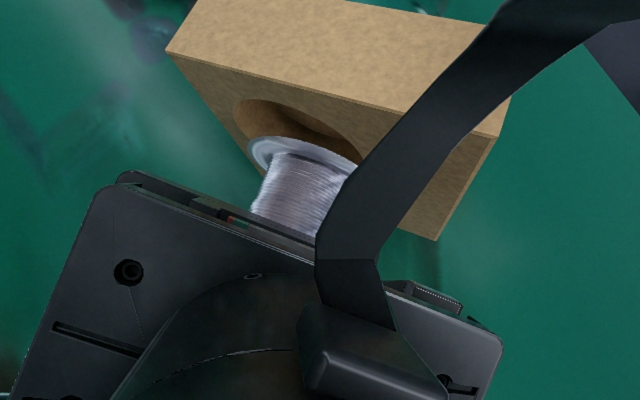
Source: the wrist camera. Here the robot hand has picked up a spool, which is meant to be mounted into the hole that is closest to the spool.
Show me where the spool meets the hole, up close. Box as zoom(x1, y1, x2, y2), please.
zoom(160, 0, 450, 290)
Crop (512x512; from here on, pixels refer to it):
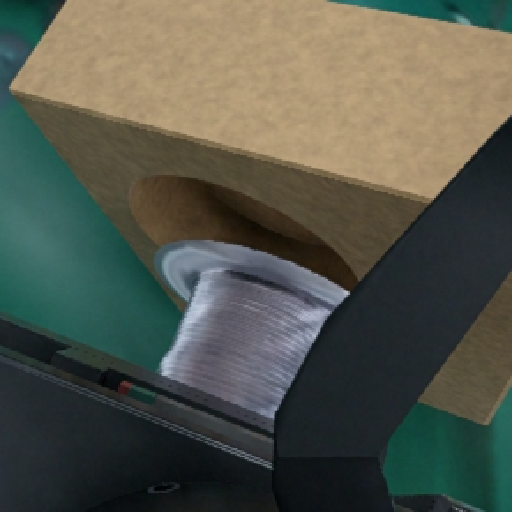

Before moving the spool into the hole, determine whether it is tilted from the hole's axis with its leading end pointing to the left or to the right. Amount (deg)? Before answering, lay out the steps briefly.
Leading end at (268, 304)
20 mm back along its center line: (242, 369)
If it were straight, that would be at (238, 368)
The difference has a component of 4.0 px to the right
At about 3.74 px/mm, that's 4.0 / 3.74 = 1.1 mm
Its rear end leans asin(1.1 / 20) = 3° that way, so its leading end points to the left
Answer: left, 3°

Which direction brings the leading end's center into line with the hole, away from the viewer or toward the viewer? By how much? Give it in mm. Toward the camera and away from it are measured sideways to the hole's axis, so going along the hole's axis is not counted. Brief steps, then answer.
Leading end at (268, 304), hole at (243, 256)
Gap along the axis ≈ 6.9 mm
Pushed straight in, it lands at (278, 282)
Its miss has a component of 8.2 px away from the viewer
Scale that way ≈ 1.33 px/mm
Offset = 8.2 / 1.33 = 6.2 mm
Answer: toward, 6.2 mm

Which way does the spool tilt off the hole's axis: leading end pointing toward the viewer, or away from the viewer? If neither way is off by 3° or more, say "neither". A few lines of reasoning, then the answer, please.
If it were straight, the spool would be seen about 71° from end-on
It's seen about 70° from end-on
Its rear end leans 71 - 70 = 1° toward the viewer, so its leading end points away from the viewer
Answer: neither
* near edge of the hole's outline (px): (264, 201)
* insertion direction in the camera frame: [0.40, -0.88, 0.26]
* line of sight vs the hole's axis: 68°
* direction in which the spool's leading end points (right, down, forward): [0.34, -0.90, 0.28]
